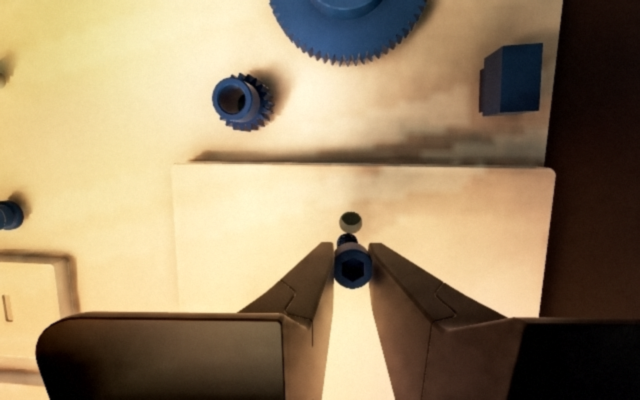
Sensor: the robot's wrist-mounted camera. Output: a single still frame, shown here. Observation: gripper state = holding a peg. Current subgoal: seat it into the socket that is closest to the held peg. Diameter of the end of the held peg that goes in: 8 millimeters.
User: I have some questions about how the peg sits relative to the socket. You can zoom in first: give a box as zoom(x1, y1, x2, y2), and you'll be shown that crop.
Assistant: zoom(300, 200, 400, 300)
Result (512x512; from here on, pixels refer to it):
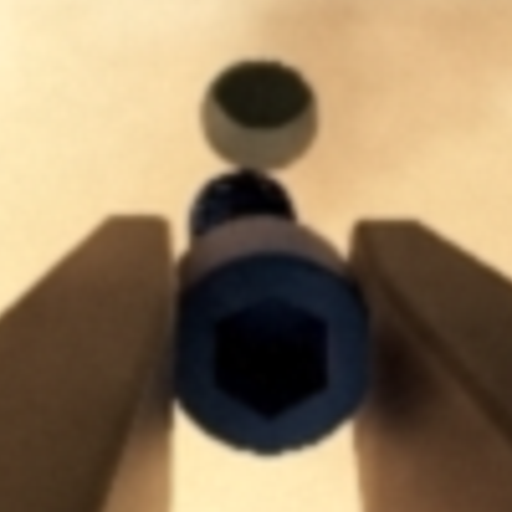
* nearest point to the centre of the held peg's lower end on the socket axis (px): x=257, y=139
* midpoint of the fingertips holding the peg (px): x=239, y=296
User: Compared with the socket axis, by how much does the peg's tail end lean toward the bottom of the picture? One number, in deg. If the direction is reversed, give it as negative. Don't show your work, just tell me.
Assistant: 0
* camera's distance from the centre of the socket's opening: 13.7 cm
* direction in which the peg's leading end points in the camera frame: [0.02, -0.16, 0.99]
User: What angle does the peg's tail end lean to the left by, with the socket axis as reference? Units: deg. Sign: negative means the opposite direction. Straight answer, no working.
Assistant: -5
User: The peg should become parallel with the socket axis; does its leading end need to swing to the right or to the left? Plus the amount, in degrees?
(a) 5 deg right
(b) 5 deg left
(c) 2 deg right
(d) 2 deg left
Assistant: a
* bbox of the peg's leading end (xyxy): [187, 167, 296, 273]
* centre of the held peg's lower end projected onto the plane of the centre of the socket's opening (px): x=244, y=192
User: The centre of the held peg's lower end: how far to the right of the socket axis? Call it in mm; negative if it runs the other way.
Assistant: -1.1
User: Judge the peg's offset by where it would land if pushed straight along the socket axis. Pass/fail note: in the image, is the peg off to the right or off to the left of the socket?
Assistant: Off to the left
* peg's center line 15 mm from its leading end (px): x=255, y=284
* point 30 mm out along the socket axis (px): x=250, y=226
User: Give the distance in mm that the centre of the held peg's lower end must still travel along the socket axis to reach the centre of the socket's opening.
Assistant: Can't tell exactly from nearly end-on: probably 3 to 18 mm. A look from the side would settle it.
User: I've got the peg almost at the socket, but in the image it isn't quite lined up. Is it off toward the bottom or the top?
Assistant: bottom
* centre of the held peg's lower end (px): x=241, y=220
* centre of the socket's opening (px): x=259, y=115
